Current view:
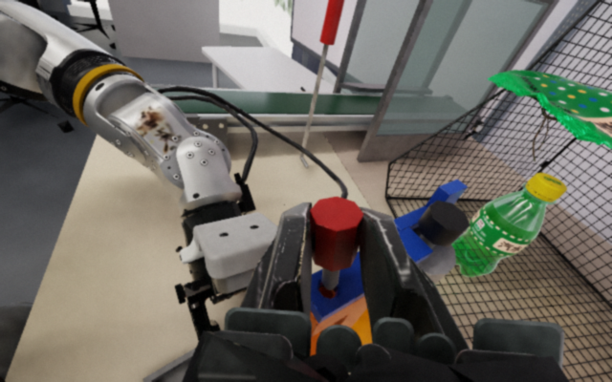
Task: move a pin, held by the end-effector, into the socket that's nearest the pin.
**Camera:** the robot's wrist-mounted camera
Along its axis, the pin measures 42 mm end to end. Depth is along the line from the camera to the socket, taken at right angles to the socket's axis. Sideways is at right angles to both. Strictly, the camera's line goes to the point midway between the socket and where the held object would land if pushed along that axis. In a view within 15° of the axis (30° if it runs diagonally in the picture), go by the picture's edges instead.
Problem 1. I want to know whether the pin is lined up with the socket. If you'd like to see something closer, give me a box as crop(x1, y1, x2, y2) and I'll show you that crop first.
crop(290, 210, 390, 310)
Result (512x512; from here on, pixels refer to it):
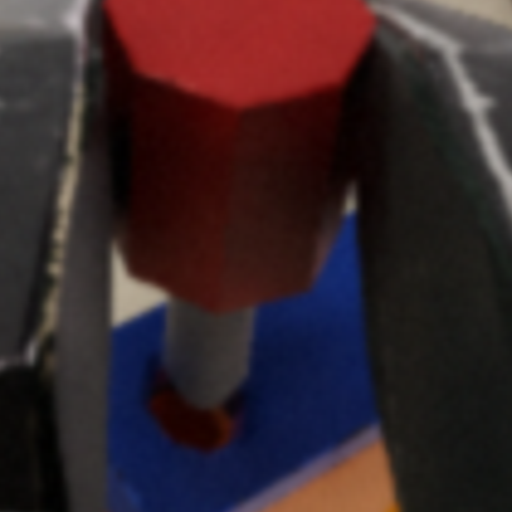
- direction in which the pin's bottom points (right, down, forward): [-0.01, 0.81, 0.58]
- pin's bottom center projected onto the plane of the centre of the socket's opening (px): [198, 396]
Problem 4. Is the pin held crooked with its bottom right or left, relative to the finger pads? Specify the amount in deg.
right, 0.1°
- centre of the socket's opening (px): [200, 397]
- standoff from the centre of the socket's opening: 1.4 mm
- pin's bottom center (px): [202, 389]
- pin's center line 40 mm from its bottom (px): [238, 31]
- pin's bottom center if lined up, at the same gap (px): [204, 389]
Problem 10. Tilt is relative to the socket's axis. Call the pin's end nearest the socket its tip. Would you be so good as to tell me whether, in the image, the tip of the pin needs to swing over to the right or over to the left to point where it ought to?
It needs to swing 12.7° over to the left.
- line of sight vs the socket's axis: 30.9°
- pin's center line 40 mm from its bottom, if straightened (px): [356, 95]
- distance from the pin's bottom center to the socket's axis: 0.2 mm
